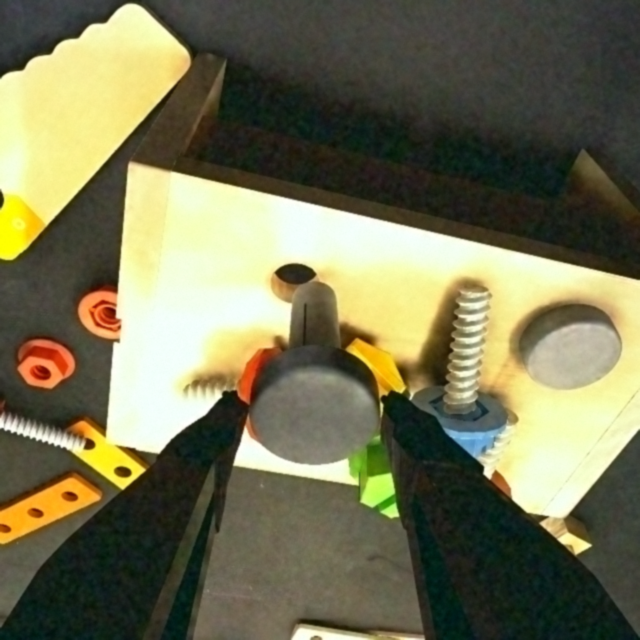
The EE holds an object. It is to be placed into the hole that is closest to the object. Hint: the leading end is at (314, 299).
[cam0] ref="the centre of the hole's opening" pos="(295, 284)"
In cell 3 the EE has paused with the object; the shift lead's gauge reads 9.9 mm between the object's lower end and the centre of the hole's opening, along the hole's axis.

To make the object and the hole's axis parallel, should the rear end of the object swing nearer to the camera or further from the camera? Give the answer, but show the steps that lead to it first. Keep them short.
Leading end at (314, 299)
50 mm back along its center line: (314, 408)
If it were straight, that would be at (314, 415)
The difference has a component of 7.2 px nearer to the camera
At about 2.8 px/mm, that's 7.2 / 2.8 = 2.6 mm
Its rear end leans asin(2.6 / 50) = 3° that way, so its leading end points further from the camera
Final answer: further
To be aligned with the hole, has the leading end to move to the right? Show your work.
Leading end at (314, 299), hole at (295, 284)
Gap along the axis ≈ 9.9 mm
Pushed straight in, it lands at (314, 282)
Its miss has a component of 19.1 px to the right
Scale that way ≈ 3.05 px/mm
Offset = 19.1 / 3.05 = 6.3 mm
Final answer: no
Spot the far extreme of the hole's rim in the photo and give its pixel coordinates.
(295, 304)
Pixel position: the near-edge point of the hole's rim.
(295, 263)
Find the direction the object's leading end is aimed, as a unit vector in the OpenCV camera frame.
[-0.01, -0.57, 0.82]
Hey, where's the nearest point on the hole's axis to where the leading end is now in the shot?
(294, 301)
